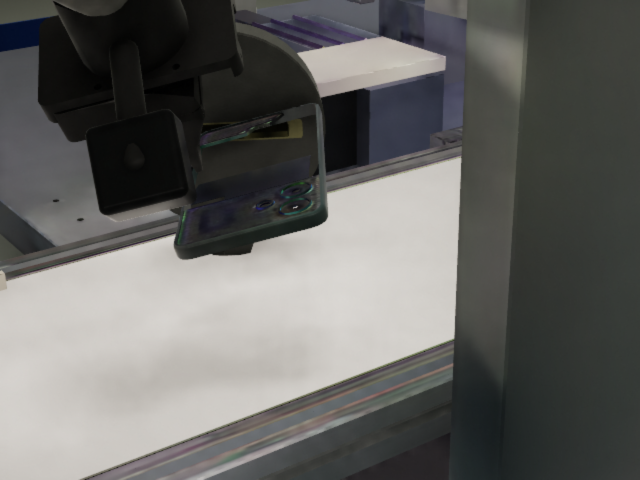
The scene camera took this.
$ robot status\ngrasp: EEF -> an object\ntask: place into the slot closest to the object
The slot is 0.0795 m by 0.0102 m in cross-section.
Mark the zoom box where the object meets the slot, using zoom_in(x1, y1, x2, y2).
zoom_in(90, 60, 400, 370)
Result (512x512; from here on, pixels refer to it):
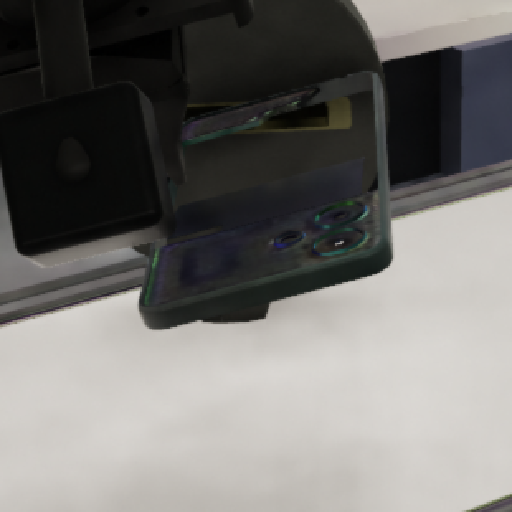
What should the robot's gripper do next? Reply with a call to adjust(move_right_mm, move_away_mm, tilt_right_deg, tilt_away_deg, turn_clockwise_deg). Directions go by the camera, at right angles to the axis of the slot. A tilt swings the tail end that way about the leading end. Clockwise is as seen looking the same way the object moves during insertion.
adjust(-22.0, 7.0, 3, 0, 14)
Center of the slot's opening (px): (221, 118)
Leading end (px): (280, 102)
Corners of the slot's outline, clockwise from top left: (112, 110), (327, 100), (328, 126), (115, 136)
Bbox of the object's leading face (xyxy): [191, 72, 370, 133]
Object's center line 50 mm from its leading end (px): (275, 147)
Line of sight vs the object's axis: 18.1°
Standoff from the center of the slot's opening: 4.4 mm
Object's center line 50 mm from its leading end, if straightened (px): (284, 147)
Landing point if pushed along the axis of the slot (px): (279, 98)
